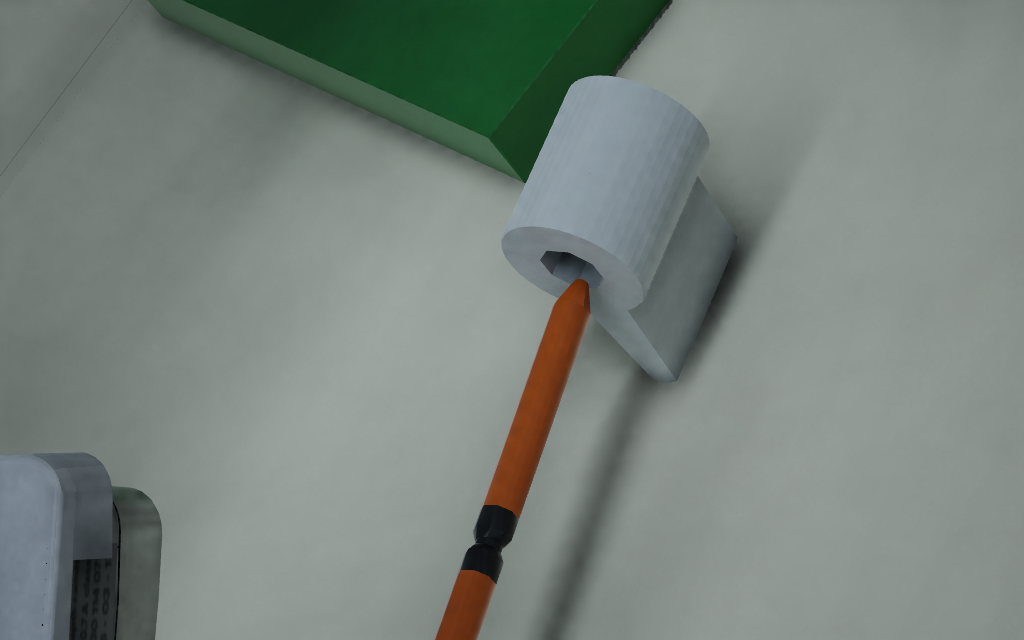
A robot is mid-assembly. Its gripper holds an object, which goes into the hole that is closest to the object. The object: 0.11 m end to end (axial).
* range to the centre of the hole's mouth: 71.2 cm

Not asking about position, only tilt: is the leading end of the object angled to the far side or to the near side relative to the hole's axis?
far side

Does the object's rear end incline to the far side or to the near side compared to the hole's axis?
near side
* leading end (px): [581, 282]

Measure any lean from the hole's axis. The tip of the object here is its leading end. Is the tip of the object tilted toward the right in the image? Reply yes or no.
no

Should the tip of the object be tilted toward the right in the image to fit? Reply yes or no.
yes
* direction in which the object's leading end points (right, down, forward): [0.30, -0.82, 0.48]

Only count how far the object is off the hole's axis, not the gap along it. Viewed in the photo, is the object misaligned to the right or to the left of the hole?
Right

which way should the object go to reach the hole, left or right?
left

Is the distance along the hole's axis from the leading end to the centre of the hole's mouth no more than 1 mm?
yes

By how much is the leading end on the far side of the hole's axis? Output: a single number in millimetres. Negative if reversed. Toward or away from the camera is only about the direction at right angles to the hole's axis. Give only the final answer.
2.6

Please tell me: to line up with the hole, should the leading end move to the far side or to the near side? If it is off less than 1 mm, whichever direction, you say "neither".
near side
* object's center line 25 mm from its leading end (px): [539, 400]
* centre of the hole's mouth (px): [572, 269]
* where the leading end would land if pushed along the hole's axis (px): [582, 280]
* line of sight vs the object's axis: 60.3°
